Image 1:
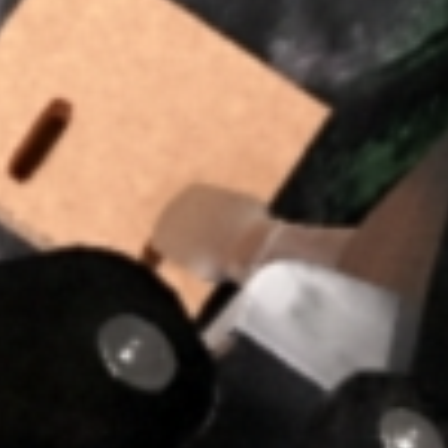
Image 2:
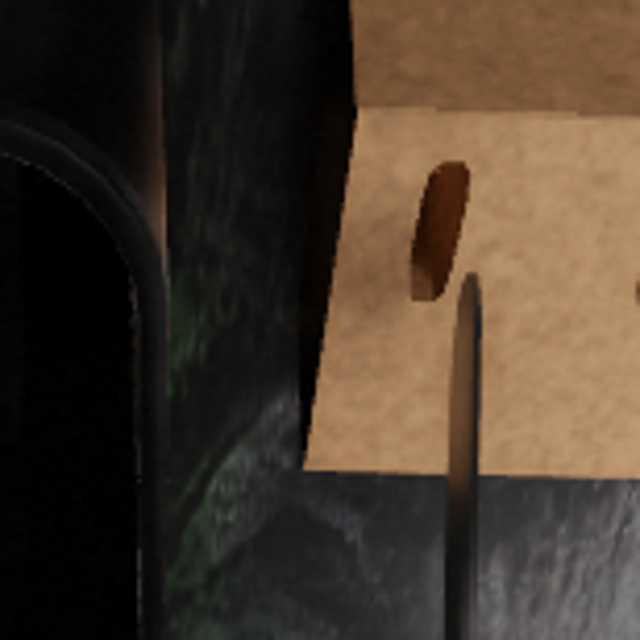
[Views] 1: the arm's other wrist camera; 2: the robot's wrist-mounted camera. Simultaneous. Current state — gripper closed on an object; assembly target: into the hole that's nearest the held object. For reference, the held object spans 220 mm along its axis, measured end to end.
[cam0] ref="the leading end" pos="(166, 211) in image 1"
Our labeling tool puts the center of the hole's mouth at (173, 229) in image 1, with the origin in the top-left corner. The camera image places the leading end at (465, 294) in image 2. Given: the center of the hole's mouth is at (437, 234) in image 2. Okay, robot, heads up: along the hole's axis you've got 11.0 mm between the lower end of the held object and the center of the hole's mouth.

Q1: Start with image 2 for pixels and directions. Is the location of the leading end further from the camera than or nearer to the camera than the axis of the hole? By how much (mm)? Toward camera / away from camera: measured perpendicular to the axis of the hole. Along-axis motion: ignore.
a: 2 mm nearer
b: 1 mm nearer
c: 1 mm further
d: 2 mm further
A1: d
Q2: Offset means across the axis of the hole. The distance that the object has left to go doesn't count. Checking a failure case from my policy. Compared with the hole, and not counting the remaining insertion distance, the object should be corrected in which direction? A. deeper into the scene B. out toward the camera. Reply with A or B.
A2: B
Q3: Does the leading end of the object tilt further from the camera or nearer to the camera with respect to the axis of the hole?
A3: further
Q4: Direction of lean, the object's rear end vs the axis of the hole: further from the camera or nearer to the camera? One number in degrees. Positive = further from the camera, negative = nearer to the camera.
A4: -9
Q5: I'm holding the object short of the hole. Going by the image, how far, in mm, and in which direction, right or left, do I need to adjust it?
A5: 4 mm, left
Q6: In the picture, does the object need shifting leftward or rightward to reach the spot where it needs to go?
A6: It needs shifting leftward.
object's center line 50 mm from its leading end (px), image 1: (198, 228)
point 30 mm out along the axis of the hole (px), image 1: (190, 216)
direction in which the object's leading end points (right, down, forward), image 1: [-0.09, -0.14, 0.99]
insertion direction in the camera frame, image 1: [-0.09, 0.03, 1.00]
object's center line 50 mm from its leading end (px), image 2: (462, 512)
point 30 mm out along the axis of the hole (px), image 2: (447, 383)
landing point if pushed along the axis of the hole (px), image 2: (461, 241)
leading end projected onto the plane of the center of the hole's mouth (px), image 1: (161, 216)
